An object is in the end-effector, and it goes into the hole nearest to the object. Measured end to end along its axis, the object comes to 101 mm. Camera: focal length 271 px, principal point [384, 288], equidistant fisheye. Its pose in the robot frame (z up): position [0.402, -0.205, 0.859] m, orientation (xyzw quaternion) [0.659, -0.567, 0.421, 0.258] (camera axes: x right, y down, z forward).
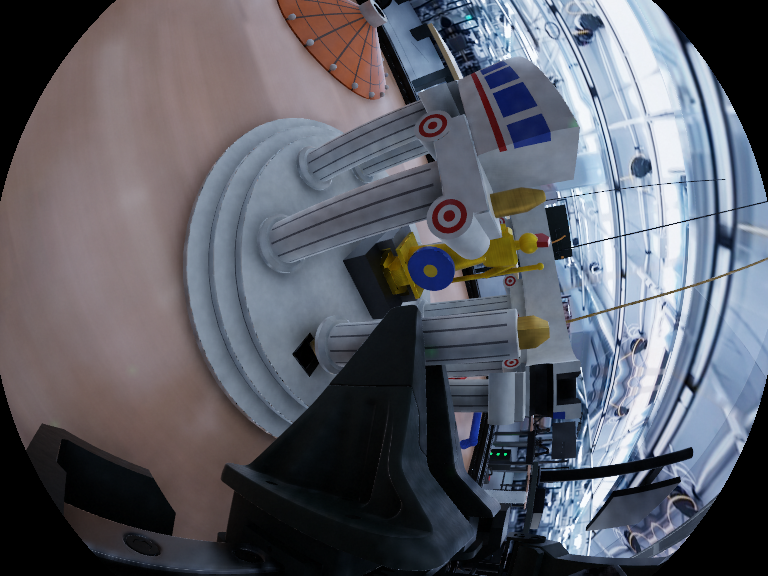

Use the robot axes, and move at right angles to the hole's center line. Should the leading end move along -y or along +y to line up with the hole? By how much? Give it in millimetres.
+y, 4 mm
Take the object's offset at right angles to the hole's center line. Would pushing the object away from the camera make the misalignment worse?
Yes
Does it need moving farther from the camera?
No.
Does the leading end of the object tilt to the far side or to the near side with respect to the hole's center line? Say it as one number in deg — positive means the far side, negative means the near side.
0.2
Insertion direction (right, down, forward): [-0.85, 0.14, 0.51]
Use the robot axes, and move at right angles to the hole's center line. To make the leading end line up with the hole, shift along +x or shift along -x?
-x
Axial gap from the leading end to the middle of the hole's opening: 1 mm
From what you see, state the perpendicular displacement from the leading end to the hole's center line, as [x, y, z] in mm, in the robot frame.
[-4.8, 3.9, 0.0]
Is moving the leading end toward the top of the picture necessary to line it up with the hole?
No
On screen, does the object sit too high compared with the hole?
Yes
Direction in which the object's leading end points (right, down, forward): [-0.84, 0.14, 0.52]
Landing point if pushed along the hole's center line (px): [315, 345]
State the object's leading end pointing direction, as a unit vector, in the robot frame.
[-0.01, 0.00, -1.00]
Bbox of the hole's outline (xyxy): [293, 333, 324, 375]
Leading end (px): [316, 345]
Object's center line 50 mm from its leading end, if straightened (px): [409, 343]
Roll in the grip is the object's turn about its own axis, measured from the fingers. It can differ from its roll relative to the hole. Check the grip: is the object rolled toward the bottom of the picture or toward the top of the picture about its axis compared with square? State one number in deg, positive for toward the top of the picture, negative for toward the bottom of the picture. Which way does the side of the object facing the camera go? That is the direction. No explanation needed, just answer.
29.3
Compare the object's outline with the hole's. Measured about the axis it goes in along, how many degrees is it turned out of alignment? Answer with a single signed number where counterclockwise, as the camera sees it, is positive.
-8.5 degrees
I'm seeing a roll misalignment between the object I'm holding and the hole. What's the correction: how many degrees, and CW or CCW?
8.5° CCW
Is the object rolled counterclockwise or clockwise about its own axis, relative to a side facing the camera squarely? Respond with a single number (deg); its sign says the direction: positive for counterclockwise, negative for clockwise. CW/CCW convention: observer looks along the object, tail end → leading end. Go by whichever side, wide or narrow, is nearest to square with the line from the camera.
33.5
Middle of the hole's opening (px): [309, 354]
